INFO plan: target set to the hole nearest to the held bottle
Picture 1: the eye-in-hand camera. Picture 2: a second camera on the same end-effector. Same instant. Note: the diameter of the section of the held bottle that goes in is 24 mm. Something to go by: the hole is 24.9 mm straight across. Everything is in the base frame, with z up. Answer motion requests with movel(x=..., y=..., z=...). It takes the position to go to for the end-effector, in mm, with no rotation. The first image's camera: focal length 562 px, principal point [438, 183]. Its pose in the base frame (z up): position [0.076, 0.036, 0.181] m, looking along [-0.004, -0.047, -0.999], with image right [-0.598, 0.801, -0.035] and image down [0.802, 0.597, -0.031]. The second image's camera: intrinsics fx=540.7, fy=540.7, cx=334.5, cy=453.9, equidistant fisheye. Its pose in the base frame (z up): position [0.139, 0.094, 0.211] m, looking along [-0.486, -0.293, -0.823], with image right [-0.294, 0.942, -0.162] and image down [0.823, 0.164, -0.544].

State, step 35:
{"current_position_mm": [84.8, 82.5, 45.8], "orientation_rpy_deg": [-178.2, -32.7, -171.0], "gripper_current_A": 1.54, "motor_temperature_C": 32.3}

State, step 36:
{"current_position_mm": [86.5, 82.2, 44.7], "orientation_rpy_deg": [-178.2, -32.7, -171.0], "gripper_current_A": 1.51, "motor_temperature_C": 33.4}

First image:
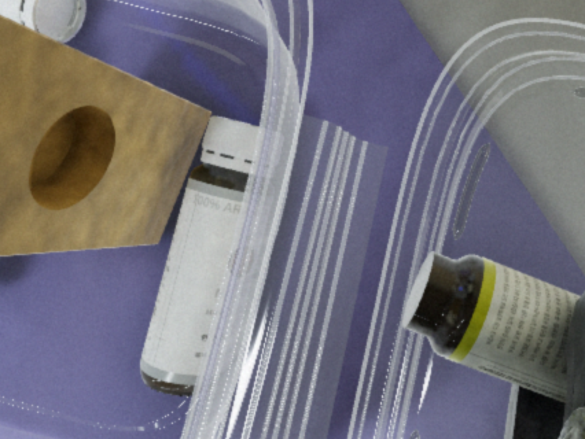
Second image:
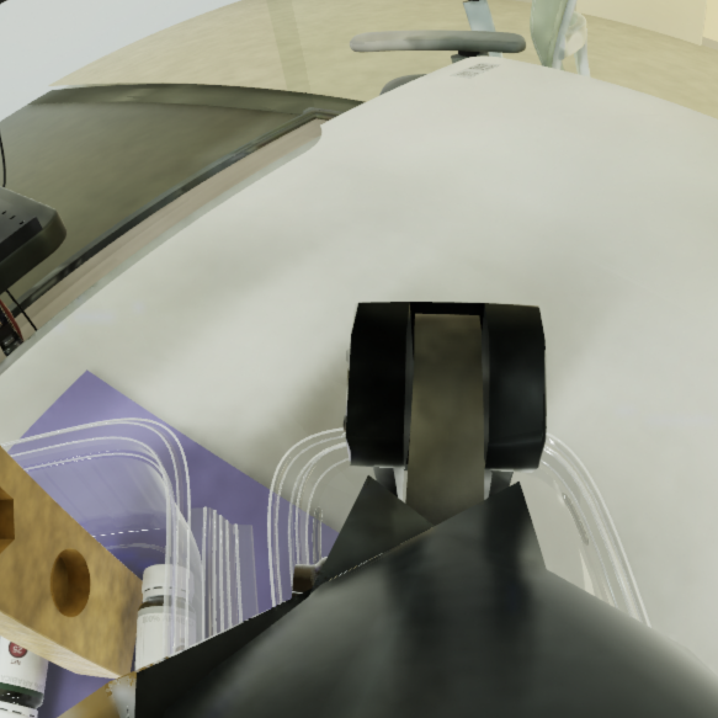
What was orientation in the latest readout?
[-178.2, -32.7, -171.0]
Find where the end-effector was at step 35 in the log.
[84.8, 82.5, 45.8]
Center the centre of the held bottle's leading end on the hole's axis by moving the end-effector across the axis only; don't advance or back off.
movel(x=86.0, y=82.1, z=49.6)
